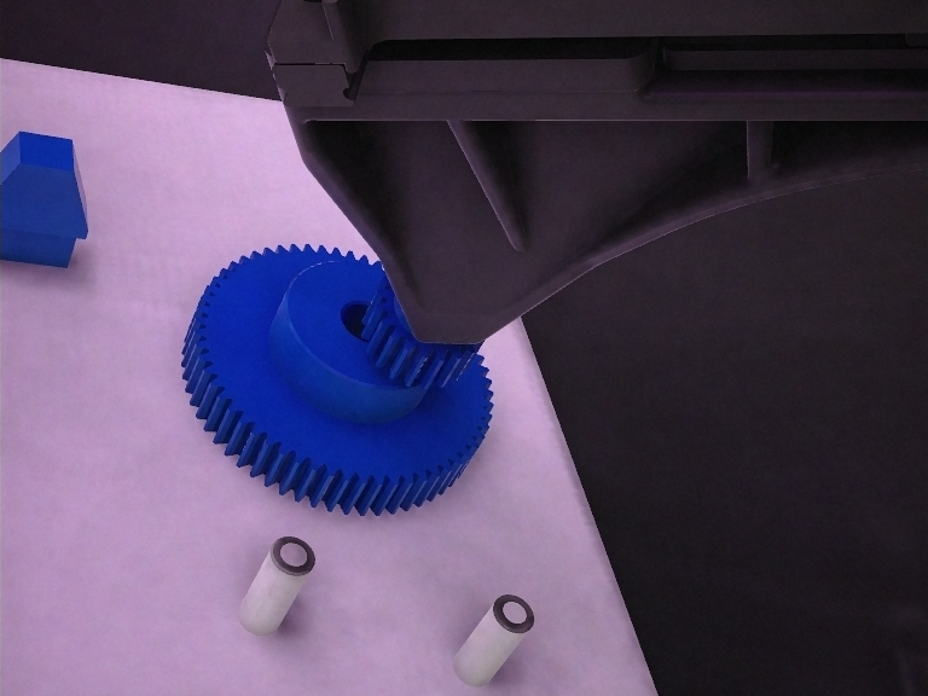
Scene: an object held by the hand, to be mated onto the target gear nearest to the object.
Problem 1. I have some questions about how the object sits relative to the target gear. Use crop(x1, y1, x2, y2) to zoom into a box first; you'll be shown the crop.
crop(230, 120, 600, 490)
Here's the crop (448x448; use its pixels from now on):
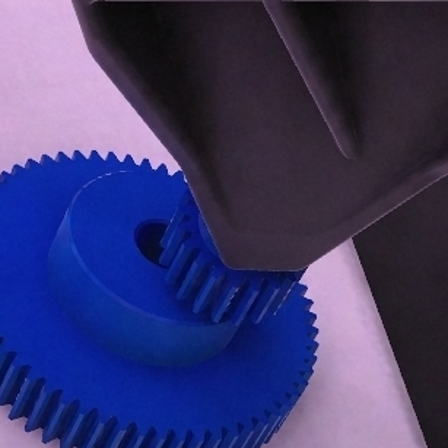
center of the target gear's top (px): (166, 244)
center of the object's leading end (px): (226, 264)
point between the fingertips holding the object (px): (279, 217)
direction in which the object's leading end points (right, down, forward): [-0.32, 0.52, 0.80]
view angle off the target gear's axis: 48°
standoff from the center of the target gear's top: 5.2 mm
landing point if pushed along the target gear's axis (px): (214, 286)
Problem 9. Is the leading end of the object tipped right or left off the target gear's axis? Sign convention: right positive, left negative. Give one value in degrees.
0
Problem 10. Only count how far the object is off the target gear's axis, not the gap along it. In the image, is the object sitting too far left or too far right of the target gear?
Right
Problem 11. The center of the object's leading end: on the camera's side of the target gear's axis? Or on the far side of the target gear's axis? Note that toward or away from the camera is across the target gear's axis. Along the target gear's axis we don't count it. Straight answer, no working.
camera's side
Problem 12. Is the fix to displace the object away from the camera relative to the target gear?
Yes
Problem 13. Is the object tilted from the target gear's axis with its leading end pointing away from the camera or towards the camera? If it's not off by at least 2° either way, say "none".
away
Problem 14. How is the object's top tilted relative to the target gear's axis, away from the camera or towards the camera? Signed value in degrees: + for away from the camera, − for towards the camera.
-12
